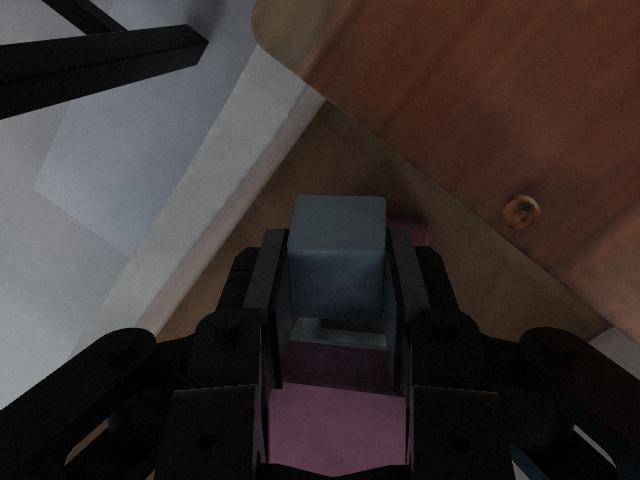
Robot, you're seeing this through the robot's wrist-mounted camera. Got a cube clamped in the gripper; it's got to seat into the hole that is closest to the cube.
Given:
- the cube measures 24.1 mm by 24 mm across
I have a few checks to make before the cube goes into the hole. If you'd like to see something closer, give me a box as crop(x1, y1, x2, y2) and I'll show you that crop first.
crop(210, 170, 430, 390)
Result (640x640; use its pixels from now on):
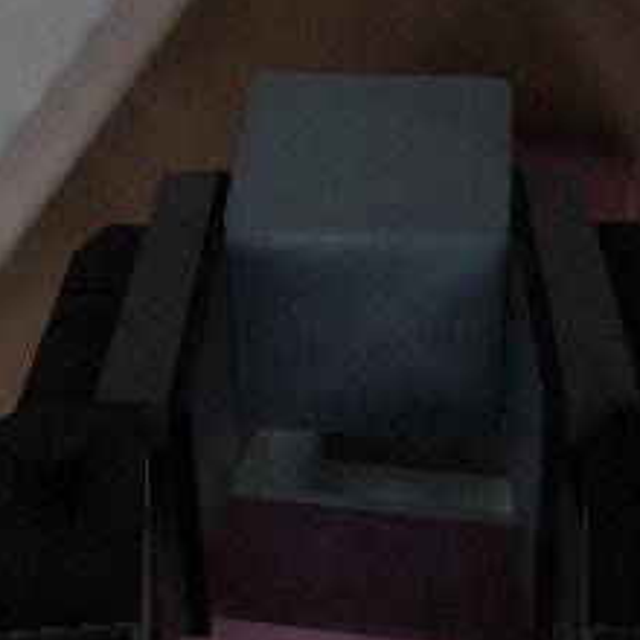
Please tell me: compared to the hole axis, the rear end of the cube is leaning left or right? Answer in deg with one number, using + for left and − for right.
-1
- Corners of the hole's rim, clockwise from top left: (313, 347), (549, 367), (523, 514), (250, 485)
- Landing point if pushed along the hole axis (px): (378, 420)
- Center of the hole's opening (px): (408, 423)
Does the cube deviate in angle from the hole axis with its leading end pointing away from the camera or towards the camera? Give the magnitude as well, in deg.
14° away
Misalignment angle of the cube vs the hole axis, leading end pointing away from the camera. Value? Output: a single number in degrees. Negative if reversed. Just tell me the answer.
14
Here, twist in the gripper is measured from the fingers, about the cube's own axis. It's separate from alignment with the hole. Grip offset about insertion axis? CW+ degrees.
+4°
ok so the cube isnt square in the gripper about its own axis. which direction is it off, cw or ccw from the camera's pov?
cw
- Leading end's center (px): (376, 346)
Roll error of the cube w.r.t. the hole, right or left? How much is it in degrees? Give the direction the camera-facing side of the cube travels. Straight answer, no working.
7° right
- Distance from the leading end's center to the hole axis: 0.30 cm
